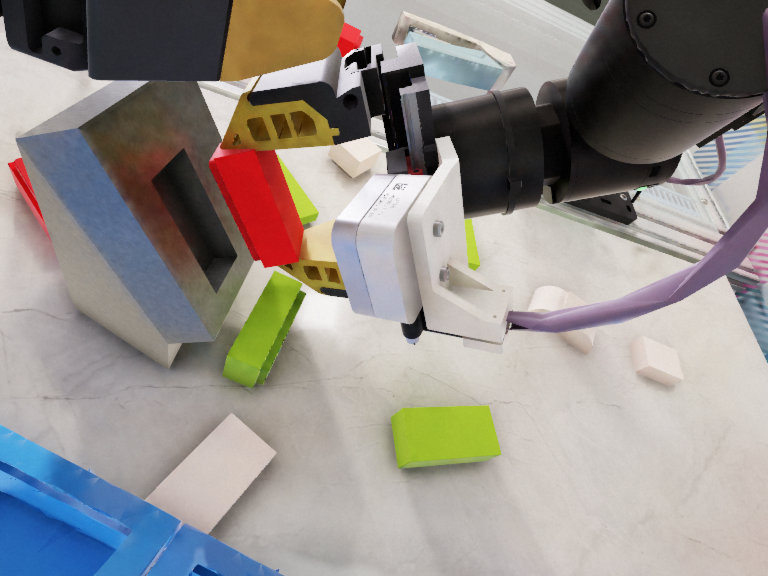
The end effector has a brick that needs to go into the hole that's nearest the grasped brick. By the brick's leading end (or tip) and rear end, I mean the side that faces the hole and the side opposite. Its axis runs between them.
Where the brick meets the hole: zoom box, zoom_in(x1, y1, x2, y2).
zoom_in(40, 10, 370, 340)
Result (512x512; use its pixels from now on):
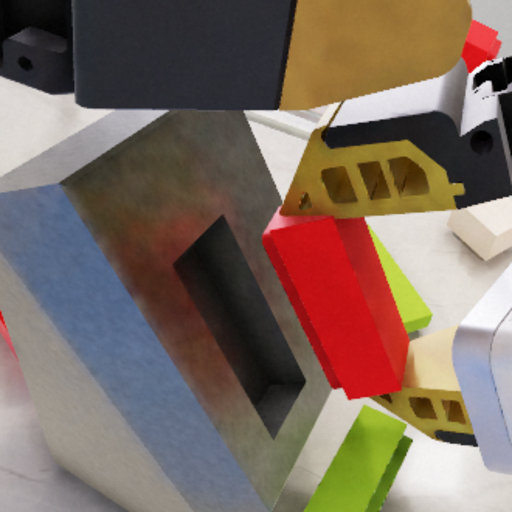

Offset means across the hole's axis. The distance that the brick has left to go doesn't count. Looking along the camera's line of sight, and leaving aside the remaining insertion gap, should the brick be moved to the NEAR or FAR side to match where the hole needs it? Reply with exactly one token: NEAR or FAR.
NEAR

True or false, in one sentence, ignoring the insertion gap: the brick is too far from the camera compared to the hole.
True, it is too far from the camera.

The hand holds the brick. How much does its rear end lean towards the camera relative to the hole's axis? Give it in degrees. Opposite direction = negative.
-7

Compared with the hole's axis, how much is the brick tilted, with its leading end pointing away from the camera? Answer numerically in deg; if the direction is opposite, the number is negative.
-7

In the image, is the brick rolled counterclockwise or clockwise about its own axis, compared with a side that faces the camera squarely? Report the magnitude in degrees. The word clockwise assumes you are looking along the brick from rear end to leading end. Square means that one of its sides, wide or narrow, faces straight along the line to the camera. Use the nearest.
26° counterclockwise

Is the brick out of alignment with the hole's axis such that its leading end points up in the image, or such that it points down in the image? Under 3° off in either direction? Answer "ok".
Down

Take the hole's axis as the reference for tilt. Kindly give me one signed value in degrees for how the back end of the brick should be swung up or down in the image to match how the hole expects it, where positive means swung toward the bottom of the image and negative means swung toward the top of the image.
+4°
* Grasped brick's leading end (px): (308, 301)
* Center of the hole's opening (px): (249, 331)
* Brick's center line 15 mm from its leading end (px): (350, 293)
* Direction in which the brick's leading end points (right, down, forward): [-0.98, 0.17, 0.09]
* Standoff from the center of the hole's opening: 12.0 mm
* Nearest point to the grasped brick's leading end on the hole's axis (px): (283, 327)
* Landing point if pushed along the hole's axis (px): (275, 305)
